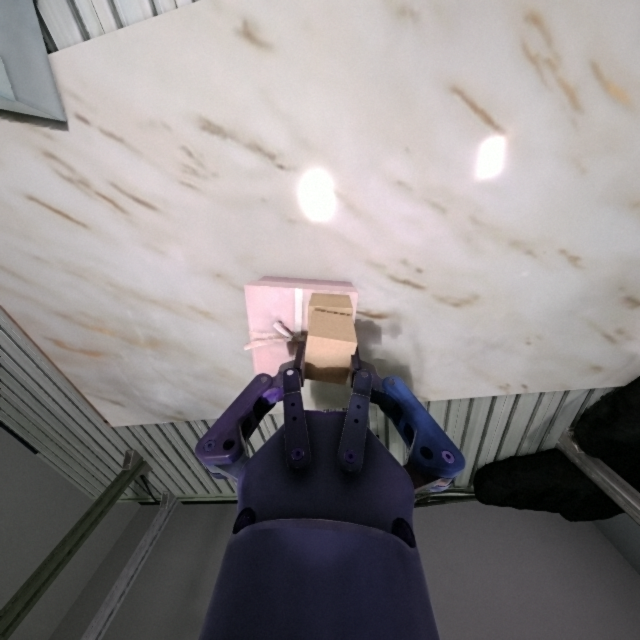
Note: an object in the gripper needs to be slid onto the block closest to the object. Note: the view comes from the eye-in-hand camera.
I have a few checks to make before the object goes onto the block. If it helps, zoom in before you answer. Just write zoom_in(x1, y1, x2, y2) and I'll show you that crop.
zoom_in(280, 280, 380, 380)
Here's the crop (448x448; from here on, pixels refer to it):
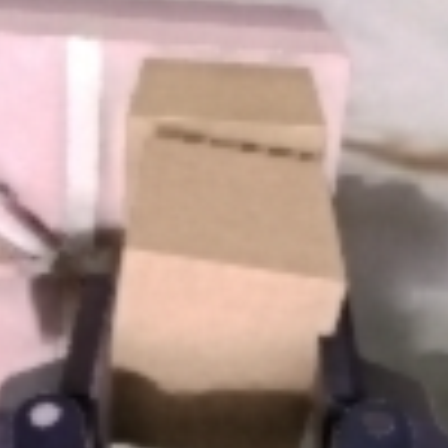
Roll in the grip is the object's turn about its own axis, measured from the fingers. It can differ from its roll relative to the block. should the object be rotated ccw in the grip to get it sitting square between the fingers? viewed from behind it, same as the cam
yes
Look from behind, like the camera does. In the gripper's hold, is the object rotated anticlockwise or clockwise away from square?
It's rotated clockwise by 10 degrees.
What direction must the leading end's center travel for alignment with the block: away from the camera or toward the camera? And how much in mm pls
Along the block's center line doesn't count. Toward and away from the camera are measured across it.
Toward, 0.8 mm
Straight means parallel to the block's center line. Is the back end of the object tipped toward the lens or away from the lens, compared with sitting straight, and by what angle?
Away from the lens, 4°
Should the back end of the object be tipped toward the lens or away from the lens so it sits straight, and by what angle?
Toward the lens, 4°
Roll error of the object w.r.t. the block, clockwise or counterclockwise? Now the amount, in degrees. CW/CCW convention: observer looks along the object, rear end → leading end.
Clockwise, 6 degrees
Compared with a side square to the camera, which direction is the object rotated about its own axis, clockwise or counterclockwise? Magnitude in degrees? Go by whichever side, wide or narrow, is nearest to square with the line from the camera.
Clockwise, 8 degrees
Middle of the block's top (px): [219, 220]
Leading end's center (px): [218, 235]
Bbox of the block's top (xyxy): [119, 114, 330, 315]
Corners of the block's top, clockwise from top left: [124, 114], [330, 128], [305, 315], [119, 302]
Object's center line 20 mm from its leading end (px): [216, 283]
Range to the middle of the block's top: 21.5 cm
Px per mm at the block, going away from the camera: 3.5
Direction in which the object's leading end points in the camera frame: [0.06, -0.48, 0.88]
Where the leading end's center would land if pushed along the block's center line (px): [218, 223]
